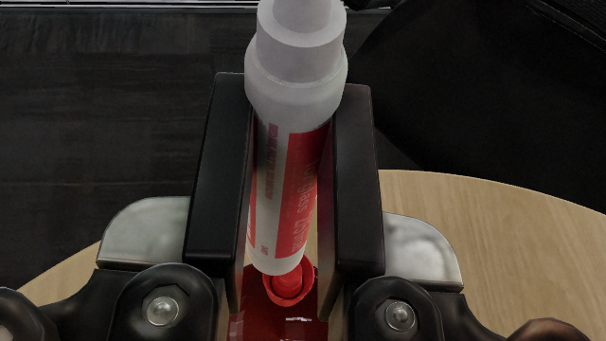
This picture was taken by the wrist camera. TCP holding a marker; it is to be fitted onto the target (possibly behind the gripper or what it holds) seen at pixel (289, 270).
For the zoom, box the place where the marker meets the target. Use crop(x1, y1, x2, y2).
crop(230, 200, 330, 300)
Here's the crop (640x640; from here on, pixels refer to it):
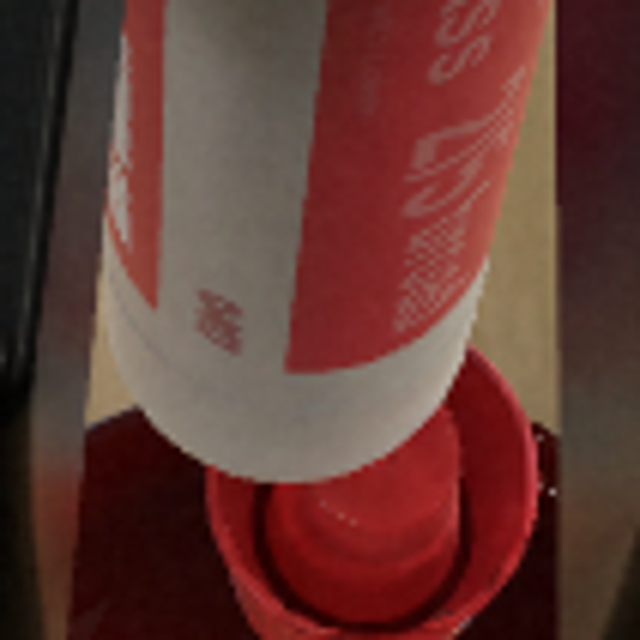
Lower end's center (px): (287, 311)
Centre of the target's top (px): (378, 452)
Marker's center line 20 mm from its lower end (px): (304, 161)
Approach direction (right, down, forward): [-0.08, 0.43, 0.90]
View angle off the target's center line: 14 degrees
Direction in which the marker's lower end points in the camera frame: [-0.09, 0.47, 0.88]
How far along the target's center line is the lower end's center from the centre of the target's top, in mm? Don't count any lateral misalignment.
Hard to tell from nearly end-on: probably 2 to 20 mm. A side view would help.
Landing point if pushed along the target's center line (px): (280, 393)
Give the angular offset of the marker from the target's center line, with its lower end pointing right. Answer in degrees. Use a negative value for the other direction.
-1
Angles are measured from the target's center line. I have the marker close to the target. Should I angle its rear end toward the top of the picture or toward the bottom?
Bottom
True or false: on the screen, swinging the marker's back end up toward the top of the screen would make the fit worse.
True
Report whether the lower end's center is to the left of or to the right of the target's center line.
Left
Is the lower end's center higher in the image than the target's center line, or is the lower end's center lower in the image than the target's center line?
Higher
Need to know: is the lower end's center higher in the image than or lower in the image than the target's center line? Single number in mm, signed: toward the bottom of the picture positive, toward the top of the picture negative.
-3.1
